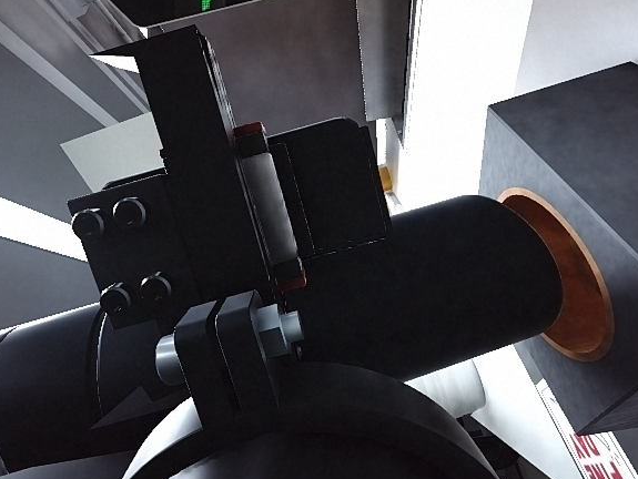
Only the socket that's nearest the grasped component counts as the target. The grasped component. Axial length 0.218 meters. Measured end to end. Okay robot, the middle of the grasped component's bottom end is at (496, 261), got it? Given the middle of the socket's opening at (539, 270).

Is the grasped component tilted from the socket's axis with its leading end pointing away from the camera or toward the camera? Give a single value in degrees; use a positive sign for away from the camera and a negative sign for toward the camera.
15

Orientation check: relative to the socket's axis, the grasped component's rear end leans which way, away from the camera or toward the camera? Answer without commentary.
toward

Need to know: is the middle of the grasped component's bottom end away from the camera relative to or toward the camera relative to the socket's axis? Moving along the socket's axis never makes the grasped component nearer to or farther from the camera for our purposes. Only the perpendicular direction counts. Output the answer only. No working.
away

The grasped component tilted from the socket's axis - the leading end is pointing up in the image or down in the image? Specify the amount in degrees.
up, 5 degrees

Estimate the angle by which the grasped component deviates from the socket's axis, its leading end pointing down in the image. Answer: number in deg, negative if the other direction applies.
-5

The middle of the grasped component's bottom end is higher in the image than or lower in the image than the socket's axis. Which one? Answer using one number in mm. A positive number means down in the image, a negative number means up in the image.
-7.7

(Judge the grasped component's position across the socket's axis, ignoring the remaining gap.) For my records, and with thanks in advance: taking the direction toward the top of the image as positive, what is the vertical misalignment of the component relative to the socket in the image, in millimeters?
+7.7 mm

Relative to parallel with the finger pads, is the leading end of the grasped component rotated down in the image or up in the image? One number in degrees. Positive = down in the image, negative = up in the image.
0

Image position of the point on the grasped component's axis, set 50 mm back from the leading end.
(391, 296)

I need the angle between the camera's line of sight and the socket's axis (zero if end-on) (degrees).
67 degrees

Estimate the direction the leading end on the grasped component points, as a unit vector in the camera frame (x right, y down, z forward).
[0.95, -0.28, 0.12]

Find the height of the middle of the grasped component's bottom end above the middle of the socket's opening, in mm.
12.0 mm

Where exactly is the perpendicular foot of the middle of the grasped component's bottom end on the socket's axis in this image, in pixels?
(508, 278)

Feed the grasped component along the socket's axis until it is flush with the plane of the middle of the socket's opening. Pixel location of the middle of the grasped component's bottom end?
(526, 254)
